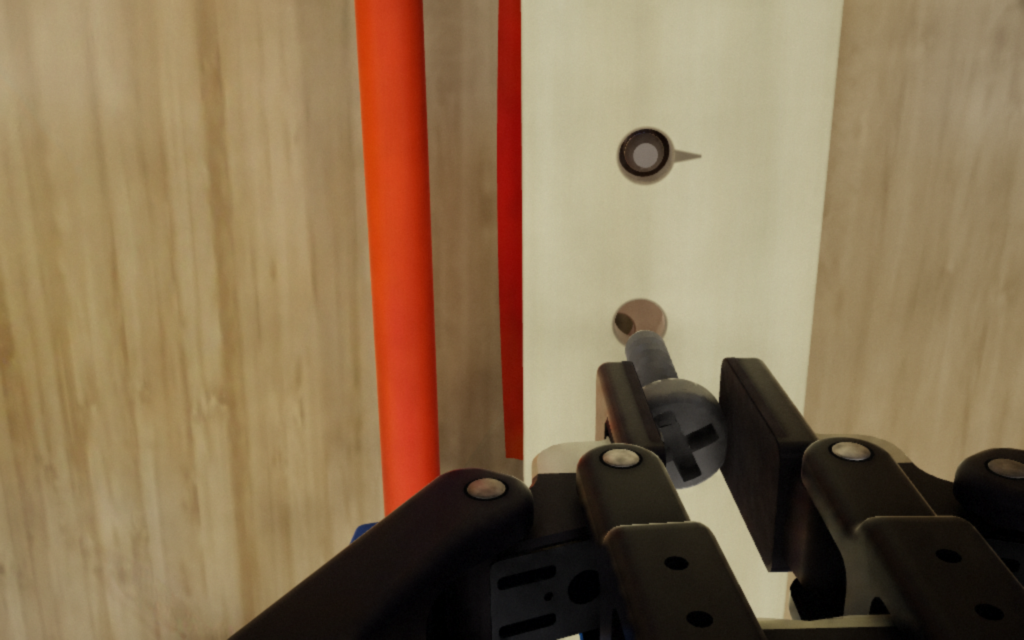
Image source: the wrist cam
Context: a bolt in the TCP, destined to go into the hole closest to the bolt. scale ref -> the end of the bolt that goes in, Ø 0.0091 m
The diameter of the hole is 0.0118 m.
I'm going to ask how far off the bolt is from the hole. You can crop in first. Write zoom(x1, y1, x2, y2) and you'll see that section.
zoom(580, 270, 710, 400)
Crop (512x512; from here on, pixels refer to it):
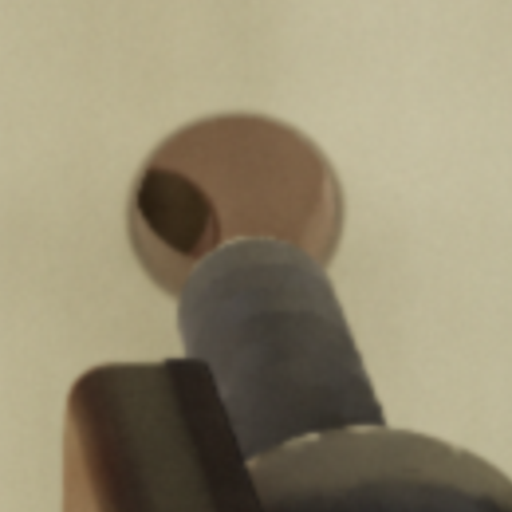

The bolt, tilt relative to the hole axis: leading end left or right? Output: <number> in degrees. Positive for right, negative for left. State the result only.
-3

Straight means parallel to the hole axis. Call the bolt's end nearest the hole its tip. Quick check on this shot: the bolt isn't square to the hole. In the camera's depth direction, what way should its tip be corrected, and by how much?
Away from the camera, 3°

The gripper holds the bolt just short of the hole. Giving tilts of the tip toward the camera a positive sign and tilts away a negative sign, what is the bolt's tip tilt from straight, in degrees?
+3°
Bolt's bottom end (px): (246, 281)
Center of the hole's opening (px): (235, 215)
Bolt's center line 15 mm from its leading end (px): (281, 385)
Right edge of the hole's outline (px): (335, 197)
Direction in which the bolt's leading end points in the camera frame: [0.00, -0.35, 0.94]
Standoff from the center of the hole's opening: 11 mm
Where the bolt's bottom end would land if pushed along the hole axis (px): (235, 219)
